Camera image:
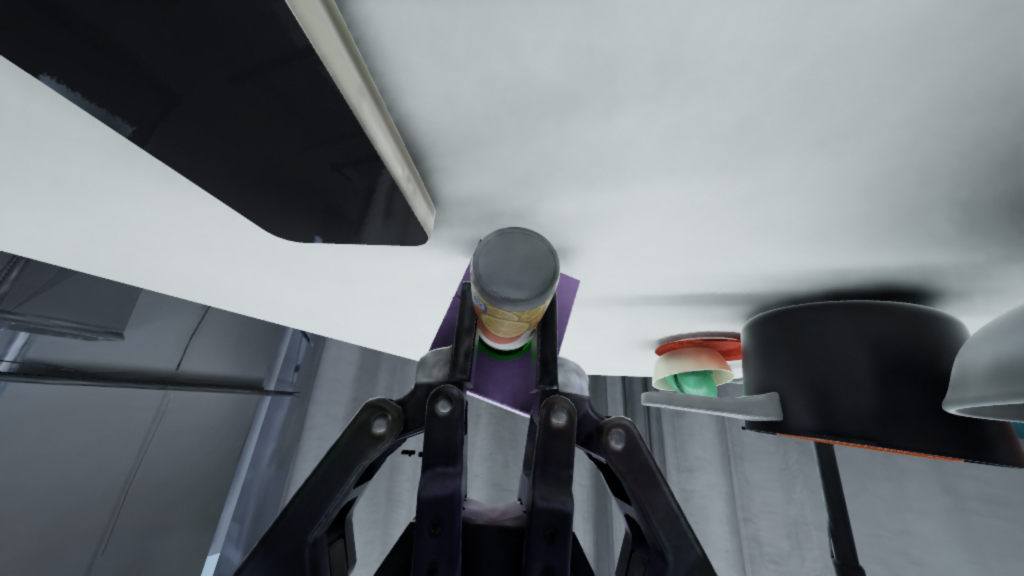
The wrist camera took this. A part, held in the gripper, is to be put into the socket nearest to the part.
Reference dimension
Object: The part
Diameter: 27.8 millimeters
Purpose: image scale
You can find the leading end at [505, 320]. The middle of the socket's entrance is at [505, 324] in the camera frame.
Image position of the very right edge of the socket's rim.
[535, 325]
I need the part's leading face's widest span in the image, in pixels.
61 px
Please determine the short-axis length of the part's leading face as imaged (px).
57 px
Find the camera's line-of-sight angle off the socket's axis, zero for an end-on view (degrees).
16°
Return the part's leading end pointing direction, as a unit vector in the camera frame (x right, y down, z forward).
[-0.08, 0.44, 0.90]
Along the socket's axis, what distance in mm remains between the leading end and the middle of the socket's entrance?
6.4 mm
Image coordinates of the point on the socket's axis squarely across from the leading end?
[507, 320]
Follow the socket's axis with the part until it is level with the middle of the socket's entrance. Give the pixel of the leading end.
[503, 324]
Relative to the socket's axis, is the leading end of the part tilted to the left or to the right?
right
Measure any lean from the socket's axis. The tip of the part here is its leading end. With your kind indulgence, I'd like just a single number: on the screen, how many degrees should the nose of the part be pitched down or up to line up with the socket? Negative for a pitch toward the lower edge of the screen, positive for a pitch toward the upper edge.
+6°
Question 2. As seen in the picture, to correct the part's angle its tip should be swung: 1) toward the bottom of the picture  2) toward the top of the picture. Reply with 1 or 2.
2
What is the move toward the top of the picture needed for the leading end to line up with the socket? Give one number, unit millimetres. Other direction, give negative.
0.1
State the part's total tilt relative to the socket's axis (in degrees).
8°
